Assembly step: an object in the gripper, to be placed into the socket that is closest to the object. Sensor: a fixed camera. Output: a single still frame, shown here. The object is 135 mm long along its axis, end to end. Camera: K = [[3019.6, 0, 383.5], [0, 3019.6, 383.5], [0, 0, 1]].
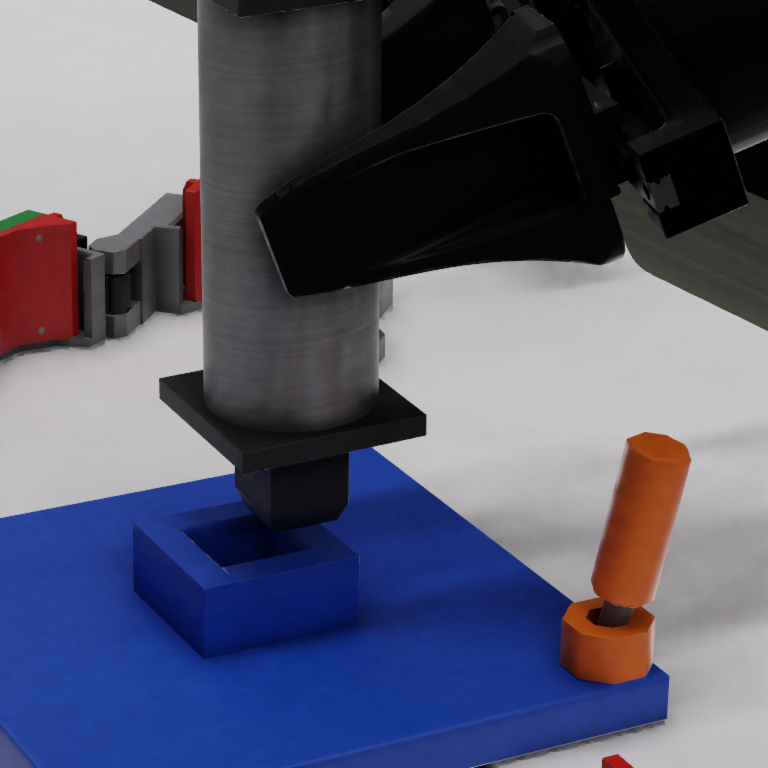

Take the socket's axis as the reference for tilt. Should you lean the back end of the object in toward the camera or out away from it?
away
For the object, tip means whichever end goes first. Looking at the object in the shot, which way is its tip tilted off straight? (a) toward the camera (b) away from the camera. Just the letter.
b
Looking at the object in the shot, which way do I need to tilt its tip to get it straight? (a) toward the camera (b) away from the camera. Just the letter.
a
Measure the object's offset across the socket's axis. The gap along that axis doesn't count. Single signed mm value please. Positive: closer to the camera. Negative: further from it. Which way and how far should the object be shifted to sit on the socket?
-2.4
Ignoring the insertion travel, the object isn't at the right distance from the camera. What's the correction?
Move it farther from the camera.
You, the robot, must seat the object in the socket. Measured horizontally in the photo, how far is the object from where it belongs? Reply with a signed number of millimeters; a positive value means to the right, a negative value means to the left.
+10.8 mm
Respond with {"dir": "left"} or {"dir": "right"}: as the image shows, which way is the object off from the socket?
{"dir": "right"}
